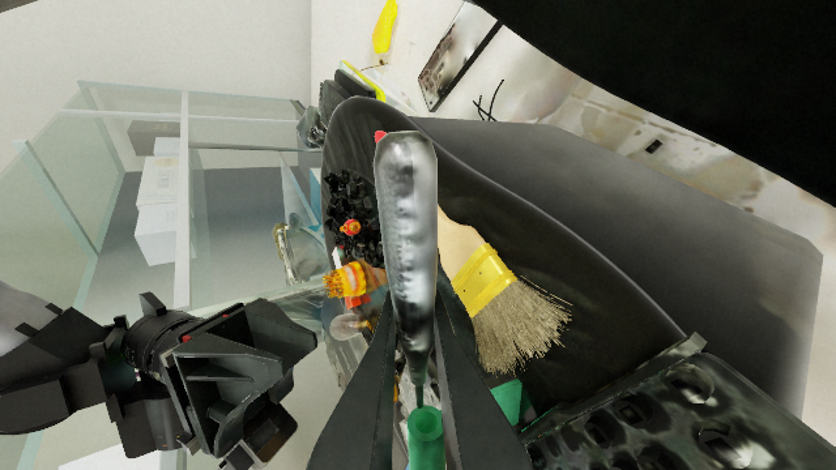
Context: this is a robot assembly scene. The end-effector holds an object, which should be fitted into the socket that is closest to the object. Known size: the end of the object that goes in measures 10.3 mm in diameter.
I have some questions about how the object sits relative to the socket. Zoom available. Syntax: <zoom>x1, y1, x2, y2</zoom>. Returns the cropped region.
<zoom>370, 330, 510, 470</zoom>
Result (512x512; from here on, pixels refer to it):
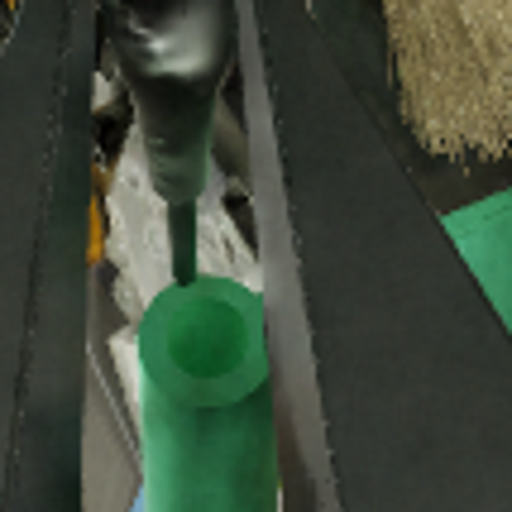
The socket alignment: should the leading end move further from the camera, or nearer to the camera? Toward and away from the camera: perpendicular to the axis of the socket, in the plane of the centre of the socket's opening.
Nearer
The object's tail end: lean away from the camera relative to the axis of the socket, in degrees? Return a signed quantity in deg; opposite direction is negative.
-7.7
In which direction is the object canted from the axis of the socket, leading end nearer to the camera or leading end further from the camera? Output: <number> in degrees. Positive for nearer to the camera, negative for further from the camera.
-7.7
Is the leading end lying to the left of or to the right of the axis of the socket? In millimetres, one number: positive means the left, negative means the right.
3.2
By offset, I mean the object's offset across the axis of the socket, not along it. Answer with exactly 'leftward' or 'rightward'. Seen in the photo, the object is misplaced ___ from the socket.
leftward
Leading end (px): (184, 273)
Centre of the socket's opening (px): (206, 336)
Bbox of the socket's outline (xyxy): [165, 297, 248, 378]
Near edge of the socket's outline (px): (208, 378)
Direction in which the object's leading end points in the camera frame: [0.04, 0.91, 0.41]
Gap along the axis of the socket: 3.8 mm
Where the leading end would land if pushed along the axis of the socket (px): (185, 291)
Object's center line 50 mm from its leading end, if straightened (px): (175, 13)
